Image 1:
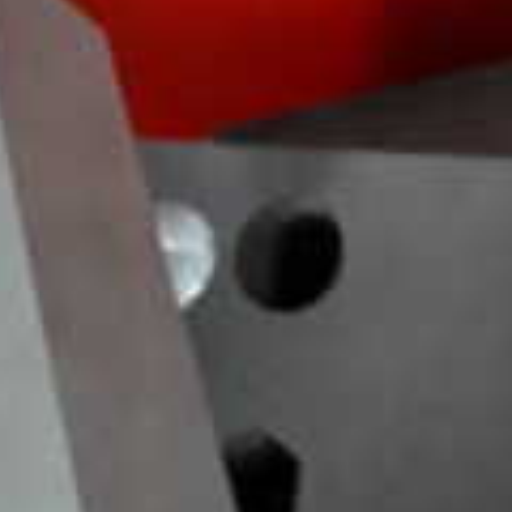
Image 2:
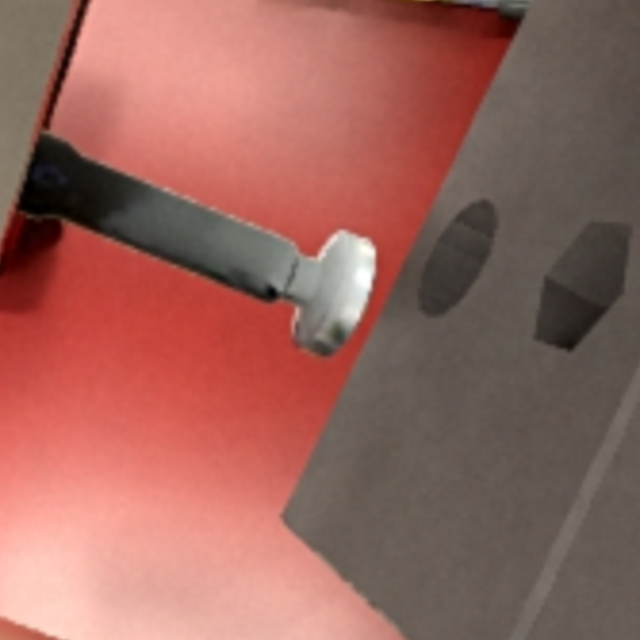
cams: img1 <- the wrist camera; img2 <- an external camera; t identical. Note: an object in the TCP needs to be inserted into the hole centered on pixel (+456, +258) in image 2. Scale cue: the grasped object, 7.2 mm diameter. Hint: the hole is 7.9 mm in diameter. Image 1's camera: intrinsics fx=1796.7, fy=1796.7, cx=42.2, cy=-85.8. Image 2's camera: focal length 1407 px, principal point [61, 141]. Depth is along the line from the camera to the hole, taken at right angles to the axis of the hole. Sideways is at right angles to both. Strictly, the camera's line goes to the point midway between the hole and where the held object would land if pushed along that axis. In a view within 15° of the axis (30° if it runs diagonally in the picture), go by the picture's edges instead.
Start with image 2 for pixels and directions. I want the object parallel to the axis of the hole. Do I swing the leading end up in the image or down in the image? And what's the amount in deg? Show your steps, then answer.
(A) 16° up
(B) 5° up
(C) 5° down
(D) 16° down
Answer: Leading end at [352, 302]
10 mm back along its center line: [190, 236]
If it were straight, that would be at [198, 223]
The difference has a component of 15.6 px down in the image
At about 17.85 px/mm, that's 15.6 / 17.85 = 0.9 mm
Its tail end leans asin(0.9 / 10) = 5° that way, so its leading end points up in the image
Final answer: C

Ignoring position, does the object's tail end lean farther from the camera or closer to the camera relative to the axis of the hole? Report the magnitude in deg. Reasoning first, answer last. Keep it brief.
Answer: Leading end at [352, 302]
10 mm back along its center line: [190, 236]
If it were straight, that would be at [198, 223]
The difference has a component of 1.9 px farther from the camera
At about 4.14 px/mm, that's 1.9 / 4.14 = 0.5 mm
Its tail end leans asin(0.5 / 10) = 3° that way, so its leading end points closer to the camera
Final answer: 3° farther

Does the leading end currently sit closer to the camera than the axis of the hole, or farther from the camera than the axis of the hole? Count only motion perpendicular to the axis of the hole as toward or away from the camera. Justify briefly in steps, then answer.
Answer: Image 2: leading end at [352, 302], hole at [456, 258]
Image 1: leading end at [171, 262], hole at [287, 253]
Let g be the gap along the axis, d the offset away from image 2's camera, and s the offset downward in image 2
s ≈ 5.0 mm
In image 2 it looks 3.8 mm out along the axis: 0.92 g + 0.39 d - 0.01 s = 3.8
In image 1 it looks 4.4 mm across the axis (down is positive): -0.94 d + 0.33 s = 4.4
Solving: g = 5.4 mm, d = -2.9 mm
Final answer: closer

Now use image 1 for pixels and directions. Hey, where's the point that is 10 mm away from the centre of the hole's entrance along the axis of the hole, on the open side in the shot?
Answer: [217, 209]

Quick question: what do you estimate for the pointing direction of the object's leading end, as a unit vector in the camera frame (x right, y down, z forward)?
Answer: [0.58, 0.45, 0.67]

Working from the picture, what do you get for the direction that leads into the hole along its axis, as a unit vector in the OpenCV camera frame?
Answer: [0.53, 0.41, 0.74]

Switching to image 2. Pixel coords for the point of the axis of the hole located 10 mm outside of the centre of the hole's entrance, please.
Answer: [310, 182]

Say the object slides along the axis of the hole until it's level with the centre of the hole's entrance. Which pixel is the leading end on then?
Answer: [434, 344]

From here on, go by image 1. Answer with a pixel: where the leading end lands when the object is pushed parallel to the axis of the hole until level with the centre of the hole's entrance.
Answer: [210, 283]
